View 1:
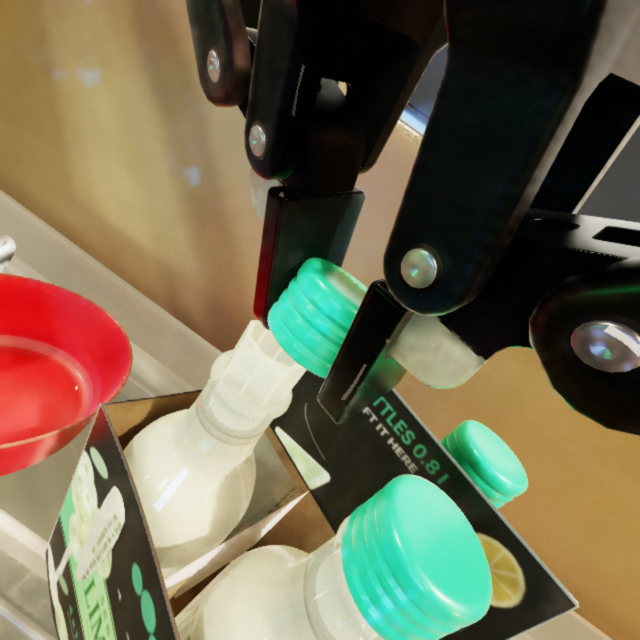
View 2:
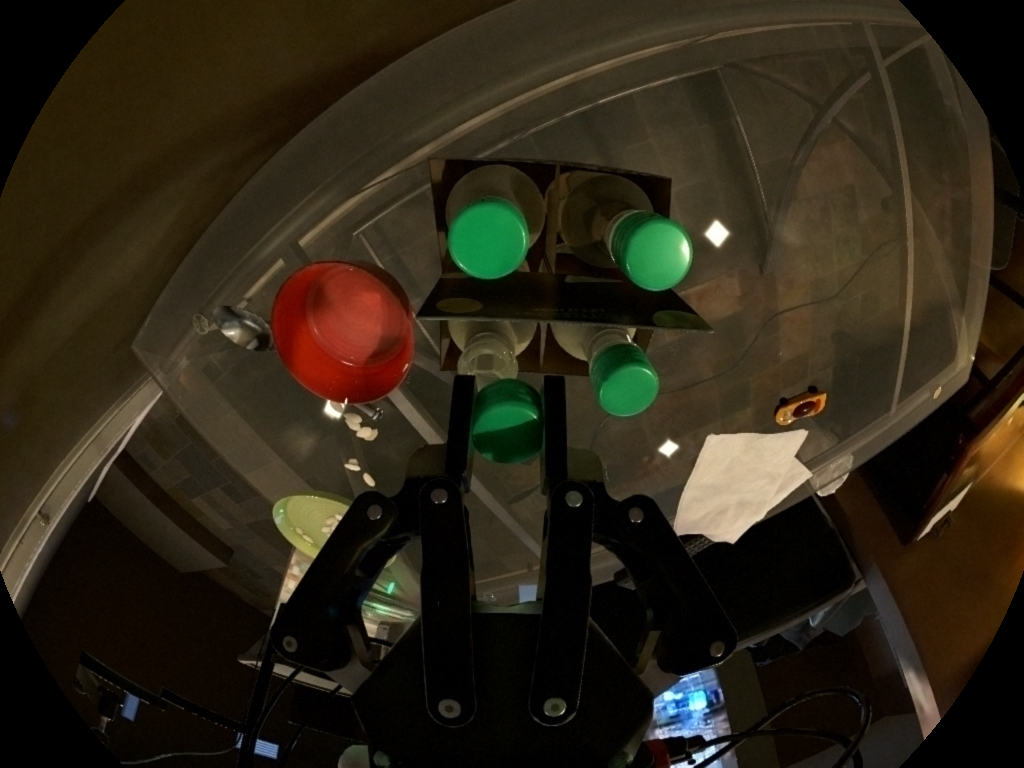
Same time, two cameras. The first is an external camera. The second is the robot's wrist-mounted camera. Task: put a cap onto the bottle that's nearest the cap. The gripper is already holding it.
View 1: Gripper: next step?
Tilt the cap's tail end 3° left and 5° to the near side, pivoting on its leading end. Shift the cap 6.5 mm left and 5.8 mm to the far side. Then push it straight on.
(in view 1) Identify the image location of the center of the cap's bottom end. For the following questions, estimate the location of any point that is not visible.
x=310, y=343
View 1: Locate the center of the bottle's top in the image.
x=280, y=343
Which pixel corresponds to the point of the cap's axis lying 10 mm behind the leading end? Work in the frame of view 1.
x=334, y=313
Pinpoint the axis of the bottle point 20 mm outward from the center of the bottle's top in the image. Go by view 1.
x=318, y=286
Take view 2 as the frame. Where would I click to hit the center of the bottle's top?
x=485, y=391
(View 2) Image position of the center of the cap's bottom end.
x=508, y=408
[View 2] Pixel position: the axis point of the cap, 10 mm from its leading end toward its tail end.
x=508, y=423
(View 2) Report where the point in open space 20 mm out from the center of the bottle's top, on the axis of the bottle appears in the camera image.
x=482, y=424
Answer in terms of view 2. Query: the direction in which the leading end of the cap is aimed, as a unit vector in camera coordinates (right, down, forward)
[-0.01, -0.47, 0.88]
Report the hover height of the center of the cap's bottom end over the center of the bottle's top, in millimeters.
8.6 mm
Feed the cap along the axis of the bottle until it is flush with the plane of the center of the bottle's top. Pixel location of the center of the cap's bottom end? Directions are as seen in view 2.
x=508, y=394
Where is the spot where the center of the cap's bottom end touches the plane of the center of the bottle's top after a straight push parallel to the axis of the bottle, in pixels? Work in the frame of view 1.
x=293, y=367
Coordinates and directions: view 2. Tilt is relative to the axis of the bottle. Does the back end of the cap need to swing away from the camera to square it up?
Yes
